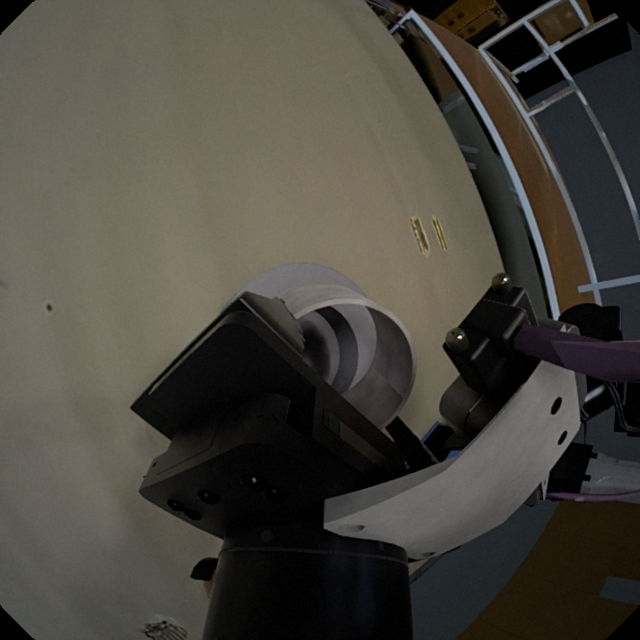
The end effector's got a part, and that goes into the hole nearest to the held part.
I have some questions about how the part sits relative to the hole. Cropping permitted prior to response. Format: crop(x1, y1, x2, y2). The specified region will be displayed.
crop(170, 210, 400, 440)
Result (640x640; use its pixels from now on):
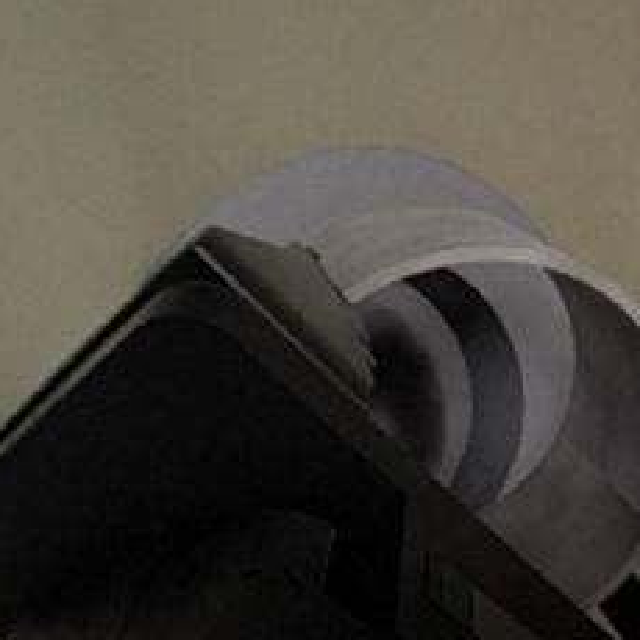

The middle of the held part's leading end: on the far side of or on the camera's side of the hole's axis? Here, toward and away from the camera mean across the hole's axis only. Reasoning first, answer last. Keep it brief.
Leading end at [414, 382], hole at [398, 404]
Gap along the axis ≈ 32.6 mm
Pushed straight in, it lands at [355, 385]
Its miss has a component of 42.8 px towards the camera
Scale that way ≈ 3.49 px/mm
Offset = 42.8 / 3.49 = 12.3 mm
Answer: camera's side

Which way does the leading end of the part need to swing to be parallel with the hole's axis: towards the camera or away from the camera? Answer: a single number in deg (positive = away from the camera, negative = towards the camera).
-15

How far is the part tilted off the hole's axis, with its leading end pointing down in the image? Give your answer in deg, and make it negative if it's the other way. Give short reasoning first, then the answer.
Leading end at [414, 382]
30 mm back along its center line: [449, 439]
If it were straight, that would be at [489, 378]
The difference has a component of 58.9 px down in the image
At about 5.31 px/mm, that's 58.9 / 5.31 = 11.1 mm
Its back end leans asin(11.1 / 30) = 22° that way, so its leading end points up in the image
Answer: -22

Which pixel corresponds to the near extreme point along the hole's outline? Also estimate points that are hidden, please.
[249, 408]

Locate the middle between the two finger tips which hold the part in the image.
[437, 417]
